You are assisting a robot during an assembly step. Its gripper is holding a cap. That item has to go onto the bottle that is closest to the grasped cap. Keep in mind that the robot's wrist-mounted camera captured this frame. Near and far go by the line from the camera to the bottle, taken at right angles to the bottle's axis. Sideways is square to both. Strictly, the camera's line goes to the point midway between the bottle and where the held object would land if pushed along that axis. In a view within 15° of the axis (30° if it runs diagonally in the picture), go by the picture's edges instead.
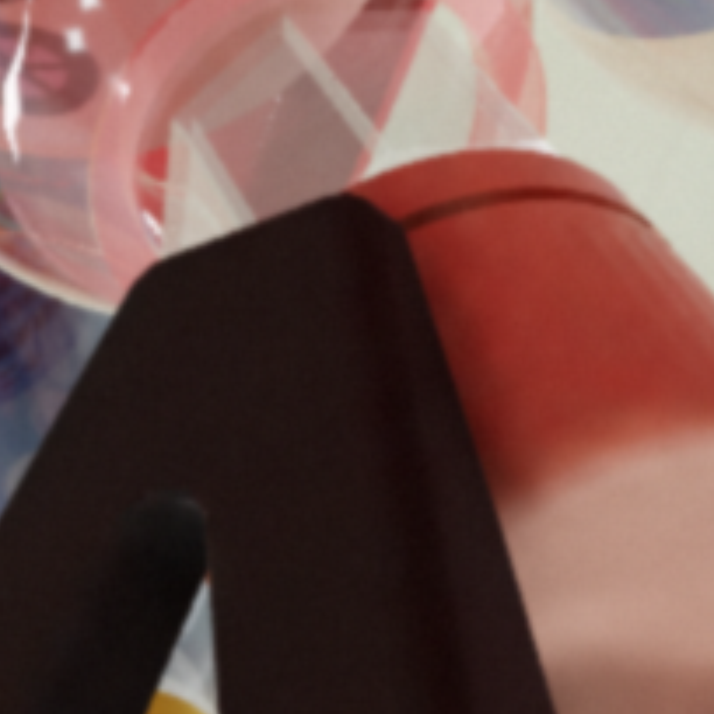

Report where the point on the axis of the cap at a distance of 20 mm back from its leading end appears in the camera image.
(604, 656)
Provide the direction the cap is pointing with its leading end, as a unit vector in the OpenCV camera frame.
[-0.38, -0.62, 0.68]
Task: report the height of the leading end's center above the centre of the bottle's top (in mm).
7.9 mm
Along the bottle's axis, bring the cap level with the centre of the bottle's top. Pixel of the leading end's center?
(364, 306)
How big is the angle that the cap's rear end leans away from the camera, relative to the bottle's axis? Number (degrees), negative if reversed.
4.8
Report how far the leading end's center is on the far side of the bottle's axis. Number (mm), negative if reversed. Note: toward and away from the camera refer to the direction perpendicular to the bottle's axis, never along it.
-3.8
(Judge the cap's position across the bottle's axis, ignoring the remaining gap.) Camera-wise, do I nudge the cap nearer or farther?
farther
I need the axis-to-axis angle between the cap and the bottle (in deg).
4.9 degrees
